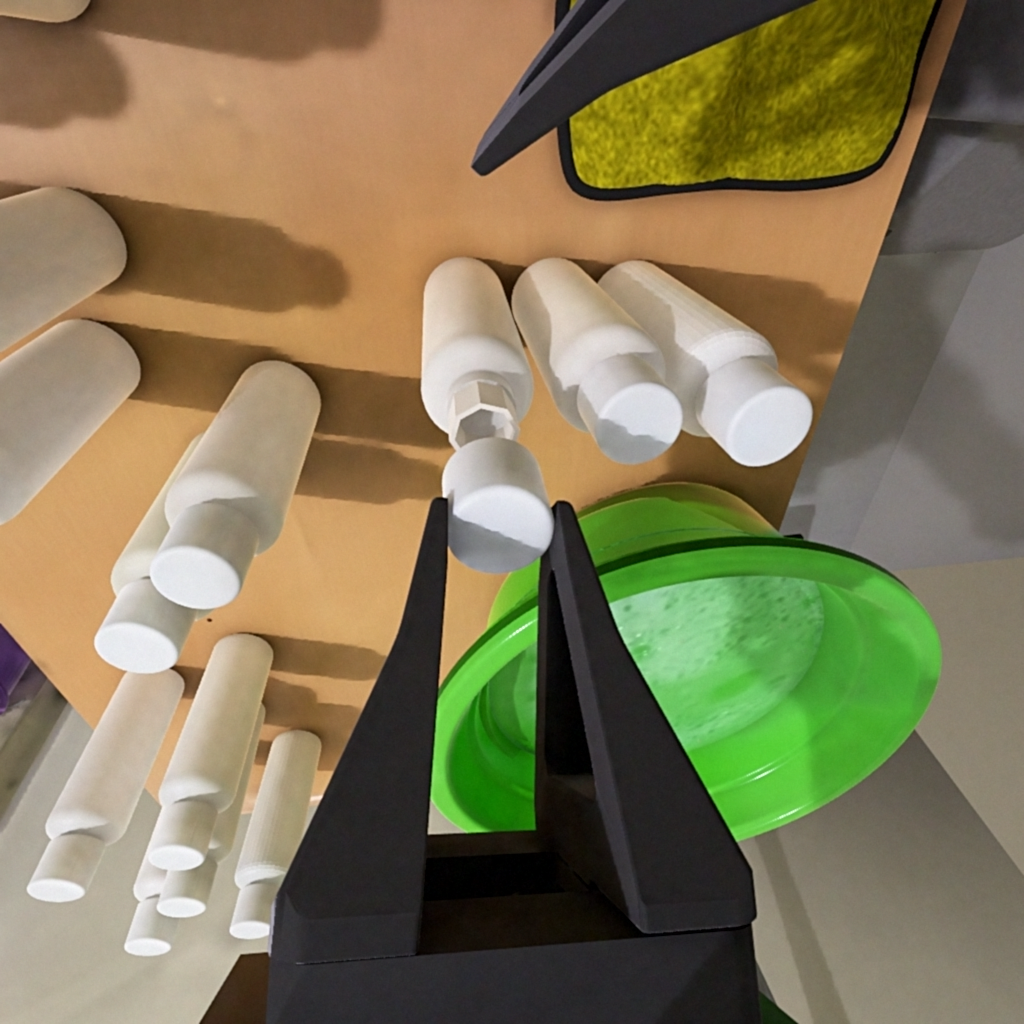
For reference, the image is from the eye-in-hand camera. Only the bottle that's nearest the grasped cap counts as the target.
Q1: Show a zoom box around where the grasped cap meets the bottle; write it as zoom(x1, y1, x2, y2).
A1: zoom(400, 370, 600, 570)
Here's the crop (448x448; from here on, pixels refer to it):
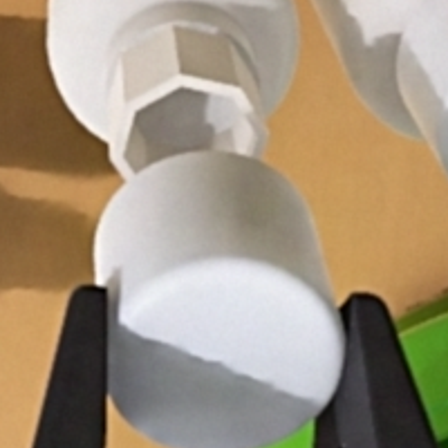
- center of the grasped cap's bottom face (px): (206, 246)
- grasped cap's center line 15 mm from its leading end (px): (218, 323)
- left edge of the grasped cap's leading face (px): (96, 263)
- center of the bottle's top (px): (191, 147)
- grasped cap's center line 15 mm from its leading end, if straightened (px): (218, 327)
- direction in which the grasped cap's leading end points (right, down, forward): [-0.12, -0.58, 0.81]
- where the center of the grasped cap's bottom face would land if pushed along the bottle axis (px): (192, 159)
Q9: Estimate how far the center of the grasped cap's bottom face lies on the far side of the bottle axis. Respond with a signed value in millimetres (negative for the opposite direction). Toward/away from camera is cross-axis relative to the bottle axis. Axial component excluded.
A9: 1.7
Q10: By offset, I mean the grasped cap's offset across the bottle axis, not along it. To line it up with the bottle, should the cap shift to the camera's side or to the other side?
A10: the camera's side
